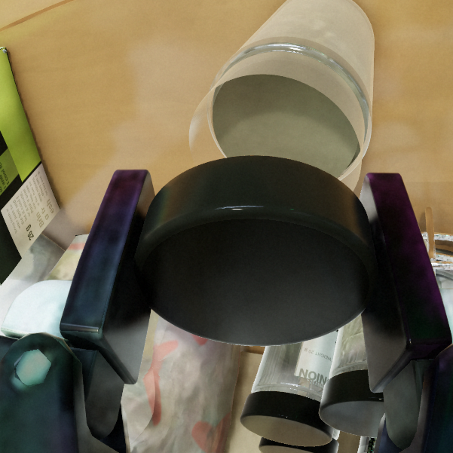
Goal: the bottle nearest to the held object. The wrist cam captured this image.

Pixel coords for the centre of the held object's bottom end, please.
(256, 244)
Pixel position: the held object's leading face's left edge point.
(145, 220)
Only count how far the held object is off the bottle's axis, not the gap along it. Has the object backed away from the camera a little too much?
Yes
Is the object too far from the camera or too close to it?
Too far from the camera, by 7.7 mm.
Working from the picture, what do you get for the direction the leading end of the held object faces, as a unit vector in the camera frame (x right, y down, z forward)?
[0.07, -0.67, 0.74]
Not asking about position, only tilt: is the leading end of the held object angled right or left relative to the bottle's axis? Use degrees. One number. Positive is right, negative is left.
-14
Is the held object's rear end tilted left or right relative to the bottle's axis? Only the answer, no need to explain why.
Right
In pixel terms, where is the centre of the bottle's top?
(283, 130)
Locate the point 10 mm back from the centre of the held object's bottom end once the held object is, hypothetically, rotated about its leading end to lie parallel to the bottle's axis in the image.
(241, 282)
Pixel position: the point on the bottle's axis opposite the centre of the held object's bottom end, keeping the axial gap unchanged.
(248, 211)
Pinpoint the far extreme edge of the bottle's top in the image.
(262, 184)
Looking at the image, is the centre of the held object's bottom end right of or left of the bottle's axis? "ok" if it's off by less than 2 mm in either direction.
Right
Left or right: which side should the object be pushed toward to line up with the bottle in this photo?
left
